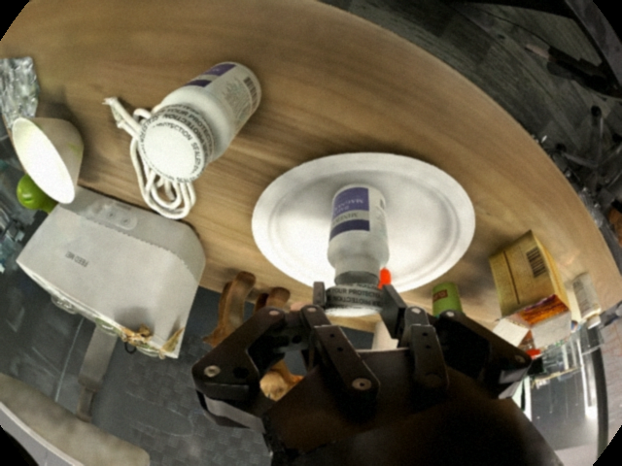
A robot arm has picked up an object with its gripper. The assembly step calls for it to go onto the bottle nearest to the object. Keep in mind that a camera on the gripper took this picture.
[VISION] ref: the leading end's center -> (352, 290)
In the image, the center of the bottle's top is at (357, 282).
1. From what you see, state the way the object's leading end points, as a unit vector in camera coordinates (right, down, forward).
[0.03, -0.89, 0.46]
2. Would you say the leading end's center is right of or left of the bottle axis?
Left
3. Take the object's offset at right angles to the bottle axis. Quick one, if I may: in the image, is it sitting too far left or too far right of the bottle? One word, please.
left
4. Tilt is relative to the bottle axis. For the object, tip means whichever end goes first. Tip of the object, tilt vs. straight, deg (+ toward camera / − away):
12.1°
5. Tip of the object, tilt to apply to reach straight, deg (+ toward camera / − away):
-12.1°
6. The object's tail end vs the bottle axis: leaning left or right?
Right
